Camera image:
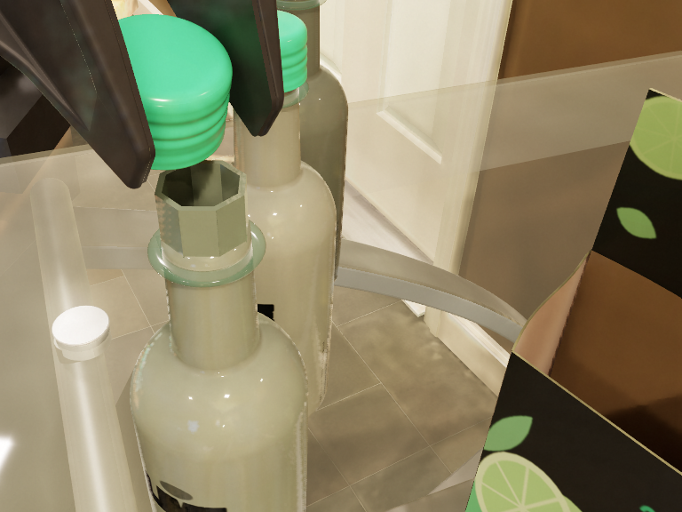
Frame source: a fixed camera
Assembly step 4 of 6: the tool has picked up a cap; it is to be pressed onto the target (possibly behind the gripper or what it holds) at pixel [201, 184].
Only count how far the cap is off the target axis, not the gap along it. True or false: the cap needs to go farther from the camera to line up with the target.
True

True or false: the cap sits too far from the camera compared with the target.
False

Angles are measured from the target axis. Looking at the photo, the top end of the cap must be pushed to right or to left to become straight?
left

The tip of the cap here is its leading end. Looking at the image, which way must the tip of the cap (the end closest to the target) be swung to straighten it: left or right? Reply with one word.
right

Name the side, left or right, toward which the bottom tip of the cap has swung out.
left

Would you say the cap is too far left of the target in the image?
Yes

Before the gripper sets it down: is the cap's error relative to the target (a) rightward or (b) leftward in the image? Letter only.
b

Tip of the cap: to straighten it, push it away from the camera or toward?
Toward

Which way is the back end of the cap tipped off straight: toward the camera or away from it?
The back end is tipped toward the camera.
